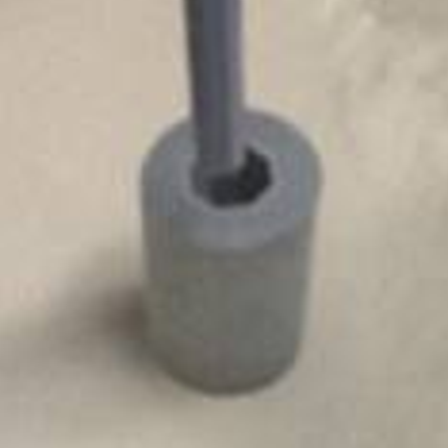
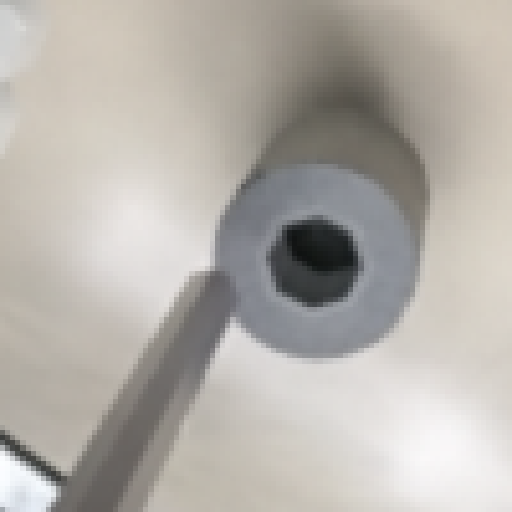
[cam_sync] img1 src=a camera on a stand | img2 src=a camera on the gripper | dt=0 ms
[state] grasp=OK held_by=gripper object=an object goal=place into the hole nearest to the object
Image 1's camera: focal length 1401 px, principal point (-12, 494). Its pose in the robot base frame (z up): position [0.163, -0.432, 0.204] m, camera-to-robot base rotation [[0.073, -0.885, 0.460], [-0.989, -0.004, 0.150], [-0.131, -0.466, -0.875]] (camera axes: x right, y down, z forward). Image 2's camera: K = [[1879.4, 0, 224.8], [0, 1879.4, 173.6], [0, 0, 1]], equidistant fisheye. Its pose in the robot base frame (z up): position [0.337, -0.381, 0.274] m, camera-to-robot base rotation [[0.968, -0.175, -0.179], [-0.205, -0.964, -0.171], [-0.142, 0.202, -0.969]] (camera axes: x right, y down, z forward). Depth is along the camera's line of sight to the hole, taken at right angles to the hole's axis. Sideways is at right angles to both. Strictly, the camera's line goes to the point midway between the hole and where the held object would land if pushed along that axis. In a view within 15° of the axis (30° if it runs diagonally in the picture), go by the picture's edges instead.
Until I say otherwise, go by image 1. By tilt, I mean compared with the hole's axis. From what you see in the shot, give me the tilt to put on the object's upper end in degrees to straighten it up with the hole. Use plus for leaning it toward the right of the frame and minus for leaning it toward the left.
3°

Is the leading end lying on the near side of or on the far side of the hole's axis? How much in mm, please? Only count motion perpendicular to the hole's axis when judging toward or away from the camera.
Near side, 11 mm

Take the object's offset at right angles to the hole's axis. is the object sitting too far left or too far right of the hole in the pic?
too far left

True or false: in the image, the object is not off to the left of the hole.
False
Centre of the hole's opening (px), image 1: (230, 175)
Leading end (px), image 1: (219, 162)
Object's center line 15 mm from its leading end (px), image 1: (215, 77)
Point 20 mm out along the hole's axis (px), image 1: (233, 77)
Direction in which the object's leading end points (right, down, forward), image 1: [0.17, 0.51, 0.84]
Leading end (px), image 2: (210, 295)
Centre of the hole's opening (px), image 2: (314, 262)
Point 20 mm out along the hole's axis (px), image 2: (298, 304)
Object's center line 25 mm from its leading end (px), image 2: (185, 344)
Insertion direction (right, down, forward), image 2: [0.14, -0.20, 0.97]
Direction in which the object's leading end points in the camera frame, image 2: [0.11, -0.15, 0.98]
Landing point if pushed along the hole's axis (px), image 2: (229, 263)
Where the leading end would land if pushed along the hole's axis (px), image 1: (218, 235)

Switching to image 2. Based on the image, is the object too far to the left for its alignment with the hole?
Yes

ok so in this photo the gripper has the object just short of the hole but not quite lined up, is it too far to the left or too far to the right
too far to the left
